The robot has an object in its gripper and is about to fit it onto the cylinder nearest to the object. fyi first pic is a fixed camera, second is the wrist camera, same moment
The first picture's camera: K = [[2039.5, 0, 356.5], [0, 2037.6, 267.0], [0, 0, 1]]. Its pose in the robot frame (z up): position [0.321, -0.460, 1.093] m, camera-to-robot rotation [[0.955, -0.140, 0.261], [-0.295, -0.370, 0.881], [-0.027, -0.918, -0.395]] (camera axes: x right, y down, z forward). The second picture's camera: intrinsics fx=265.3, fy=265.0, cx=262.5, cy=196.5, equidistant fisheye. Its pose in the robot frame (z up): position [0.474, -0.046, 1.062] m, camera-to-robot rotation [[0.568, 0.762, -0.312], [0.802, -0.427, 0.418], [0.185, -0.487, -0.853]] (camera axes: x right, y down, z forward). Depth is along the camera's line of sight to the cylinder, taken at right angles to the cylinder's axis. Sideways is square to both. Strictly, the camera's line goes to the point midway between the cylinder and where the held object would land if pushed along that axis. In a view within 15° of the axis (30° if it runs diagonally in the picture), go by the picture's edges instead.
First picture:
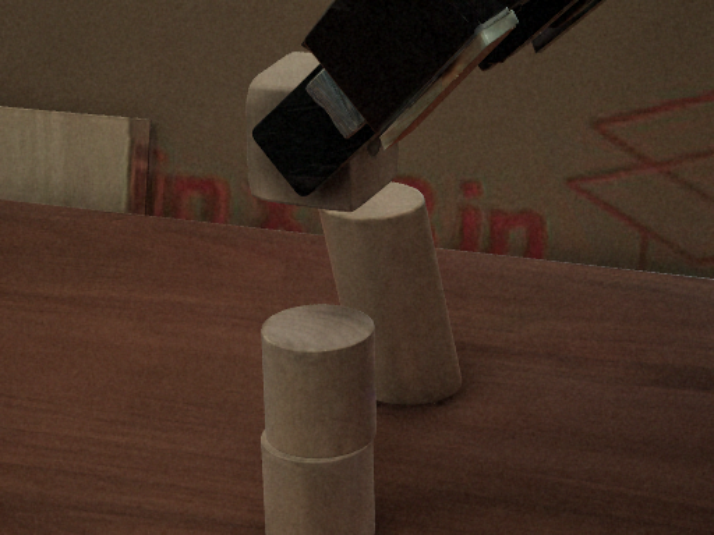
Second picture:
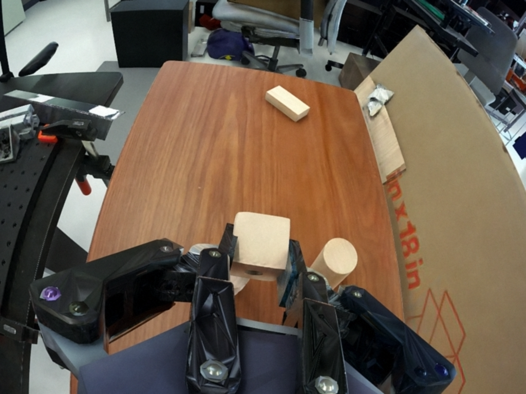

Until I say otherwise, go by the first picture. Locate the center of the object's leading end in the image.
(323, 188)

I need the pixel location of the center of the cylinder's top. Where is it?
(317, 326)

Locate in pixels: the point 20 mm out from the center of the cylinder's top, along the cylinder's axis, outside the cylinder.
(314, 254)

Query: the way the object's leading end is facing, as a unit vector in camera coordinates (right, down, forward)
[0.03, 0.92, 0.38]

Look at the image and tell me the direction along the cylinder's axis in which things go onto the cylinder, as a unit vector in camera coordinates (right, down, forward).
[0.03, 0.92, 0.39]

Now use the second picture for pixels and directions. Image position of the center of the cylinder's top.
(232, 268)

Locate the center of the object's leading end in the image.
(252, 255)

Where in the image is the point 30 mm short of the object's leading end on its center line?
(261, 238)

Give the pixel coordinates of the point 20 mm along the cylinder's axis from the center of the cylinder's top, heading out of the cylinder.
(235, 261)

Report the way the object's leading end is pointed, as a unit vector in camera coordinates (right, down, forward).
[-0.20, 0.49, 0.85]

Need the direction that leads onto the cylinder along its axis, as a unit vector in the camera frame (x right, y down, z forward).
[-0.18, 0.49, 0.85]

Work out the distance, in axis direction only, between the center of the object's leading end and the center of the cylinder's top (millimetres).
34.1 mm

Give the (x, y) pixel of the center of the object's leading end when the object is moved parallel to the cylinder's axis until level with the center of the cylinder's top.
(245, 269)

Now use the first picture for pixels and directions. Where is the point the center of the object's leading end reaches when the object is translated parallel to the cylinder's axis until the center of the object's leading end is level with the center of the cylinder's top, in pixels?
(327, 312)

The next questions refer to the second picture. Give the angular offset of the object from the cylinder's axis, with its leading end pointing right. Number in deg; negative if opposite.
-1

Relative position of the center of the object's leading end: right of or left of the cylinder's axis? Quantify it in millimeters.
right, 8.4 mm

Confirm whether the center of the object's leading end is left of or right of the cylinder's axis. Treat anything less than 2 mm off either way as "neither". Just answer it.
right

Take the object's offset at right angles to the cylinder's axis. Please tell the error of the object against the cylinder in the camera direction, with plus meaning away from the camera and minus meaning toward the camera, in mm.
+3.6 mm

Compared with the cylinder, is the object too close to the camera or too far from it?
Too far
